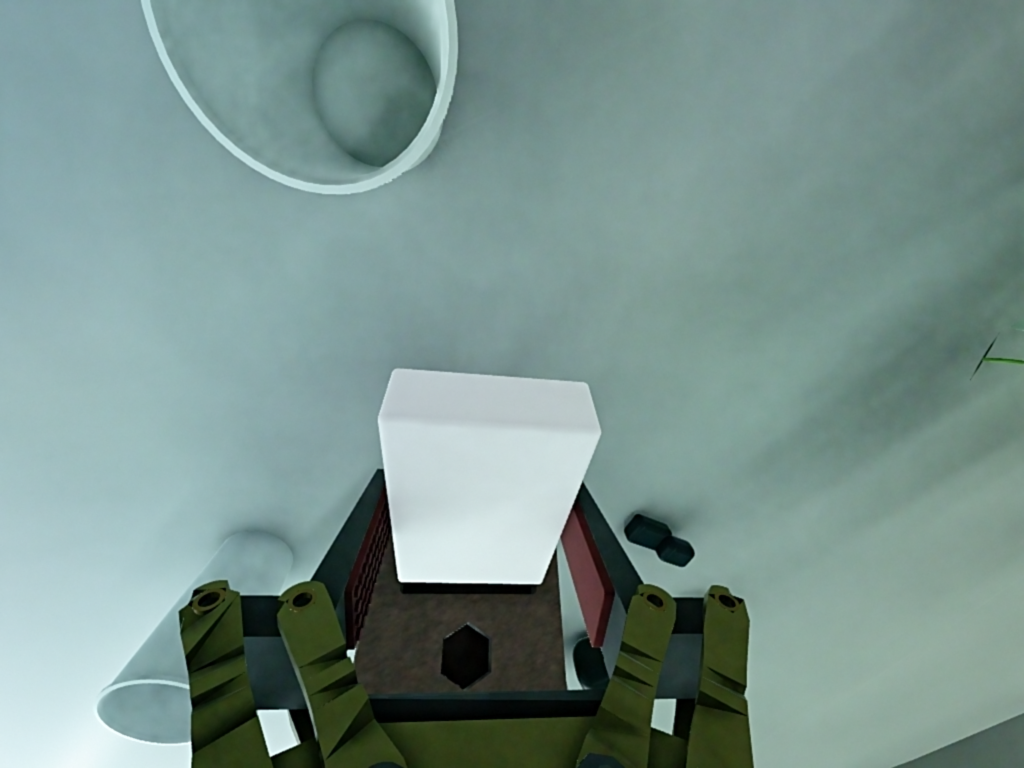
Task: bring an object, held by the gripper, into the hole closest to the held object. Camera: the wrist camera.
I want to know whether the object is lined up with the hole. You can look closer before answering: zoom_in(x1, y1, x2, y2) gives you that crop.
zoom_in(320, 360, 590, 630)
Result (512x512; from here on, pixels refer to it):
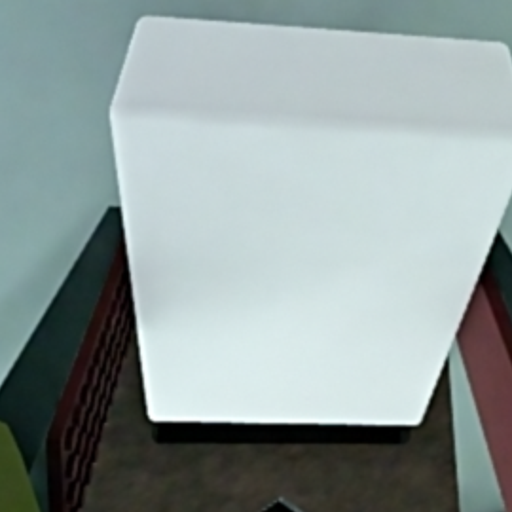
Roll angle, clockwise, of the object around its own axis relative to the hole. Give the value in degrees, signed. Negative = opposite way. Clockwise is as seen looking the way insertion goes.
0.7
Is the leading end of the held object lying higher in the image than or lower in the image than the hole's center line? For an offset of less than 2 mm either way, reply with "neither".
neither
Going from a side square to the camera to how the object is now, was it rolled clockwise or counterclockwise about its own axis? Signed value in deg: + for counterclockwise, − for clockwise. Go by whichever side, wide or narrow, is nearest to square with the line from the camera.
5.1
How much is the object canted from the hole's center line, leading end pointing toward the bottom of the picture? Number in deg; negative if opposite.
15.3
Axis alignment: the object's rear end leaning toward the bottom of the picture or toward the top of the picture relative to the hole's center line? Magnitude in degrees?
Up, 15.3 degrees
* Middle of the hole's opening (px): (285, 389)
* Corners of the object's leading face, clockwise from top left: (164, 327), (412, 334), (420, 427), (147, 423)
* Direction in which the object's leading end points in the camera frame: [-0.13, 0.76, 0.64]
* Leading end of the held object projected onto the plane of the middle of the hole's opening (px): (285, 387)
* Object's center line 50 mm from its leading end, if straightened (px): (304, 325)
